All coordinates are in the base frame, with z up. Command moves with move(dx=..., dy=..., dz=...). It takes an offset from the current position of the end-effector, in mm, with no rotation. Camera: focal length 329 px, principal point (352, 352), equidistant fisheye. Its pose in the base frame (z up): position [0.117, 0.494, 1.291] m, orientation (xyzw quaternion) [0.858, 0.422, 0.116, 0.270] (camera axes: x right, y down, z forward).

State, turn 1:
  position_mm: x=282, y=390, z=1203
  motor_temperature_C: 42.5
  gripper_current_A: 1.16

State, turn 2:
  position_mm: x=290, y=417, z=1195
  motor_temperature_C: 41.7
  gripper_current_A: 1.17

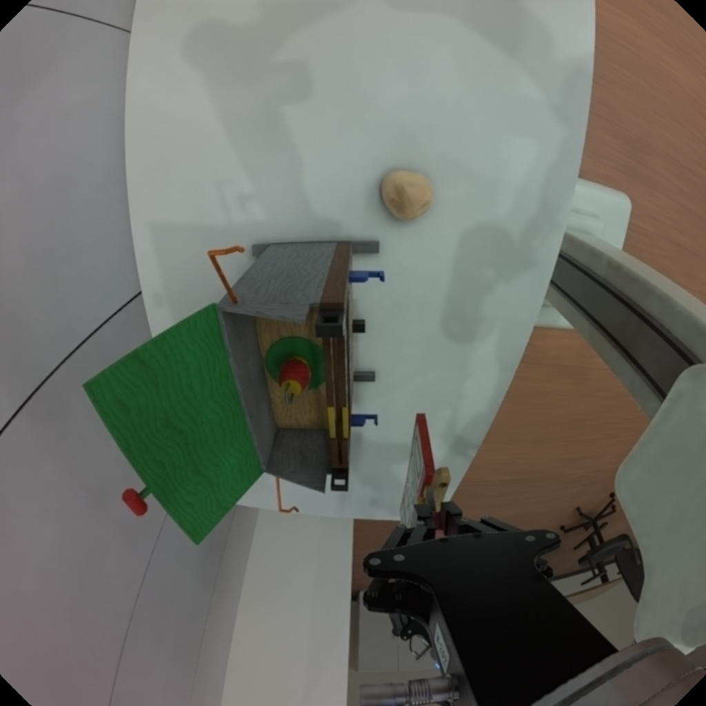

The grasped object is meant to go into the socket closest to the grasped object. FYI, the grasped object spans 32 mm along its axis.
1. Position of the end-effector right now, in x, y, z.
x=290, y=417, z=1195

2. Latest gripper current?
1.17 A

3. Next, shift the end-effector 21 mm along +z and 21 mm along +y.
move(dx=0, dy=21, dz=21)
